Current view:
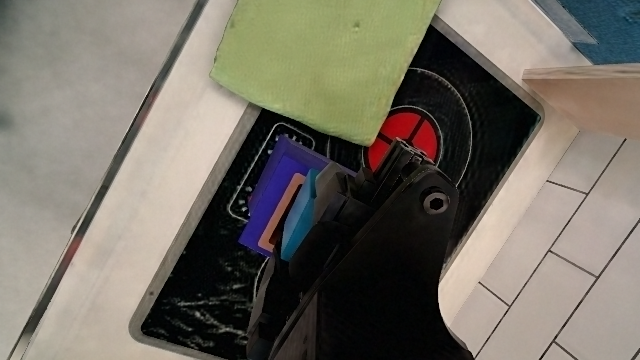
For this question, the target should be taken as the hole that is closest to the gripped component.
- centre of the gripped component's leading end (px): (327, 207)
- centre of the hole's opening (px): (315, 229)
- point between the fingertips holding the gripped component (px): (327, 217)
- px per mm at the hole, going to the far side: 2.0
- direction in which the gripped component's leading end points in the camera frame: [-0.03, -0.40, 0.92]
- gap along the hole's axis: 4.9 mm
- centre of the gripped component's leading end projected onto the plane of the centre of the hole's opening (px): (328, 204)
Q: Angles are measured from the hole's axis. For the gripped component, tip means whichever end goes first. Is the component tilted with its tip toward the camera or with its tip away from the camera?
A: It's tilted 8° with its tip toward the camera.
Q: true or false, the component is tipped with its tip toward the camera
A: true
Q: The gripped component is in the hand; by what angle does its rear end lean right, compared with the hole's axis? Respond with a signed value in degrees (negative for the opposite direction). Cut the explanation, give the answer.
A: +5
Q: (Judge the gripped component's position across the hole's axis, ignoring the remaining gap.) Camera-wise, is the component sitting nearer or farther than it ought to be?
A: nearer
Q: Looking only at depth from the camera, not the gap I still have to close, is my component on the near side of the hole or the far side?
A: It's on the near side.
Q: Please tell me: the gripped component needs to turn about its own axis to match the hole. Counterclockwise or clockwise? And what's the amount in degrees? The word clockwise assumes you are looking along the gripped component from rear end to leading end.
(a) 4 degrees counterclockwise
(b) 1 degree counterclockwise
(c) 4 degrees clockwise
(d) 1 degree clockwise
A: c
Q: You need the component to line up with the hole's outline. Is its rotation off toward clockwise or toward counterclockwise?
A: It's off toward counterclockwise.
